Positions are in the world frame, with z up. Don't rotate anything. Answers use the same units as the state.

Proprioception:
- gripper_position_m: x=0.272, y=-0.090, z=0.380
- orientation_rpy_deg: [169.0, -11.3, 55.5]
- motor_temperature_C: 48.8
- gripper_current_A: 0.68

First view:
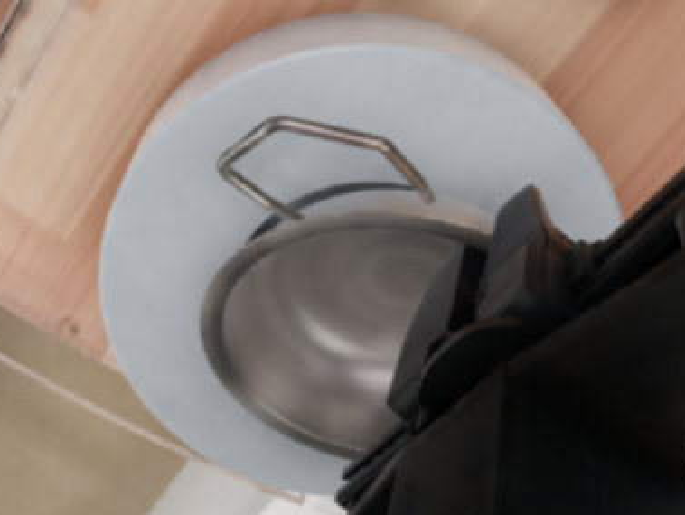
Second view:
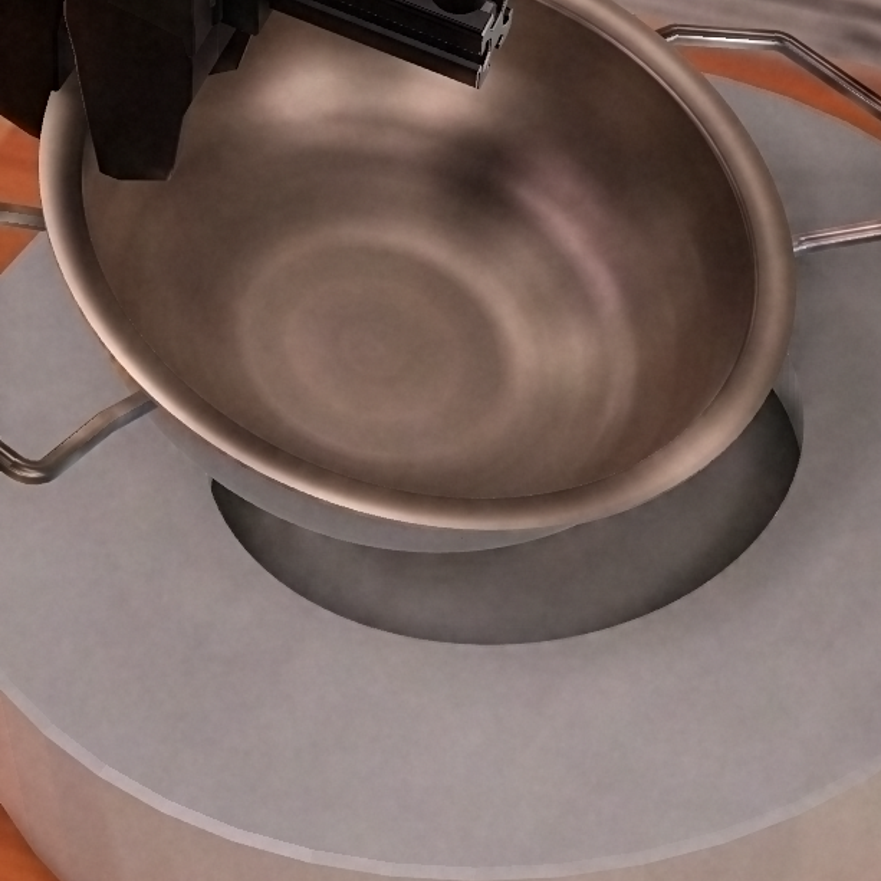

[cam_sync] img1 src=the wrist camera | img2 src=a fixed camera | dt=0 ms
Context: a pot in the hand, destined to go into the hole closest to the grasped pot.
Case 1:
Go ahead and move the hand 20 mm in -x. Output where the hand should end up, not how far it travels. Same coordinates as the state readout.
x=0.252, y=-0.090, z=0.380
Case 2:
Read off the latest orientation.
[169.0, -11.3, 55.5]
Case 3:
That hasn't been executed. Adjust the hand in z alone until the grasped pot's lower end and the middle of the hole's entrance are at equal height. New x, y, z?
x=0.272, y=-0.090, z=0.373
